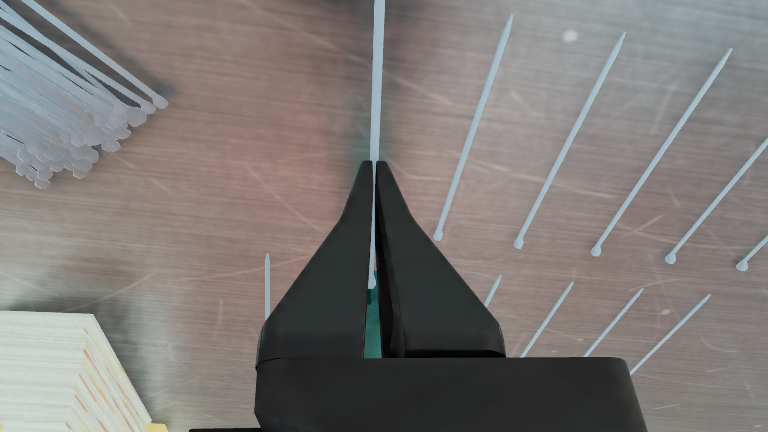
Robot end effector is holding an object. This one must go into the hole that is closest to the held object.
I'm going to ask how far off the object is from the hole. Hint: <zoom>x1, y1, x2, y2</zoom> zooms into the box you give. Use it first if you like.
<zoom>330, 230, 440, 340</zoom>
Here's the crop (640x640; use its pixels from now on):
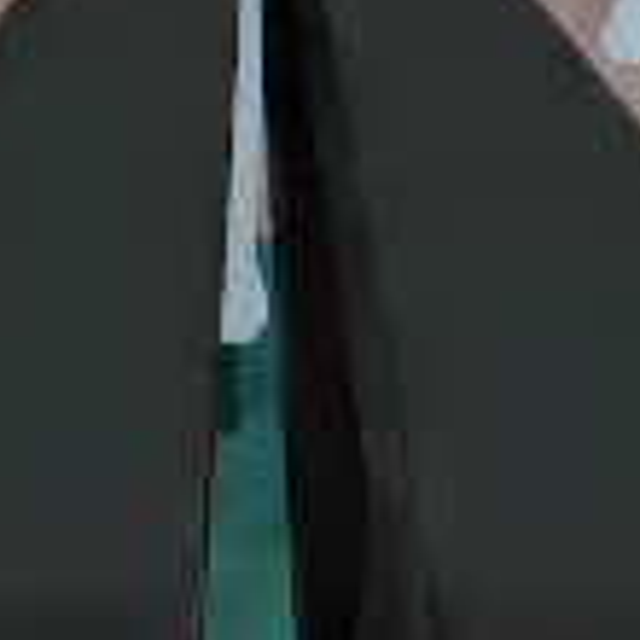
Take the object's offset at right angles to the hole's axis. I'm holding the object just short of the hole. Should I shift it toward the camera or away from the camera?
I should shift it toward the camera.
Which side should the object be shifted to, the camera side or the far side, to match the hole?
The camera side, 1.6 mm.
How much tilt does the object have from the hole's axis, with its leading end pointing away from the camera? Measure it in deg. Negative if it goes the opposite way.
-4
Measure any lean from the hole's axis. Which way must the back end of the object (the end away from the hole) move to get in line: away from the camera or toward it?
Toward it
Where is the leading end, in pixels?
(230, 331)
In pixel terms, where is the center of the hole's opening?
(195, 378)
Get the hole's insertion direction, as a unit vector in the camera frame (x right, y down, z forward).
[-0.04, 0.71, 0.71]
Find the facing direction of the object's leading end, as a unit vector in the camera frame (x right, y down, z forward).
[-0.04, 0.76, 0.65]
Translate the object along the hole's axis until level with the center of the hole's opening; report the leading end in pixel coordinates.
(230, 358)
